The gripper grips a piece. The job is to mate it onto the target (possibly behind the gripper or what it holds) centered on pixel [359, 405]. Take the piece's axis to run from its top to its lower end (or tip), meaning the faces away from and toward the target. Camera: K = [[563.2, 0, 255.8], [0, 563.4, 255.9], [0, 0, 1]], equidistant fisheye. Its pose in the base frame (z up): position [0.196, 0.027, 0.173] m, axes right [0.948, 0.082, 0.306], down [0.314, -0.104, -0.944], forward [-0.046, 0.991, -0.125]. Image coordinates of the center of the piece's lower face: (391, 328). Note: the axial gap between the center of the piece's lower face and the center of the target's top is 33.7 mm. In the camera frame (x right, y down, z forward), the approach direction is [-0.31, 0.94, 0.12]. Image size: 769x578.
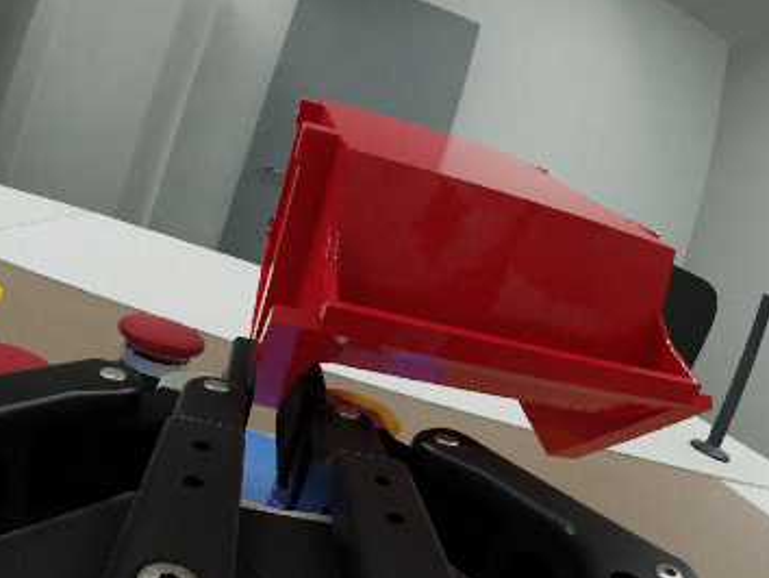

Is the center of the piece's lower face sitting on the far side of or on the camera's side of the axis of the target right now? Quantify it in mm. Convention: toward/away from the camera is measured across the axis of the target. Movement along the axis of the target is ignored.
Hard to tell from this view: somewhere between 2 mm to the camera's side and 10 mm to the far side. A closer look or another angle would help.

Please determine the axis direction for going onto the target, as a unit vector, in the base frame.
[0.00, 0.00, -1.00]

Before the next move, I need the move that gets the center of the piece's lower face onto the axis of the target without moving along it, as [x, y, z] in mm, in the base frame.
[-1.4, -3.1, 0.0]

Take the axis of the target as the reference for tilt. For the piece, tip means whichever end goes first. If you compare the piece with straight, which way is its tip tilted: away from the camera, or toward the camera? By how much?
Away from the camera, 14 degrees

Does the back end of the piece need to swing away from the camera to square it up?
Yes

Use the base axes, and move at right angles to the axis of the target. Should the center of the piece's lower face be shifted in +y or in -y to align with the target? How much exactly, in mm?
Hard to tell from this view: probably between 9 mm -y and 2 mm +y. I'd look again from closer, or from another side.

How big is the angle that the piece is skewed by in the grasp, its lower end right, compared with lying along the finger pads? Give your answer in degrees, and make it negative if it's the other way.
0

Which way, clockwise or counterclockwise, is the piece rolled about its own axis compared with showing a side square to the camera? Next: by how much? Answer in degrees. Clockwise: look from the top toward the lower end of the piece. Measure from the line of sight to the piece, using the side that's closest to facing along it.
counterclockwise, 17°

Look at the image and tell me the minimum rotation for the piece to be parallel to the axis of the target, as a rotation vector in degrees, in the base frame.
[-14, 3, 0]
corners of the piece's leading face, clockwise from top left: (265, 238), (467, 287), (575, 461), (237, 403)
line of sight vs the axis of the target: 72°
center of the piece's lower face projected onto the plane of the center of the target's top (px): (362, 403)
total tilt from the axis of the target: 14°
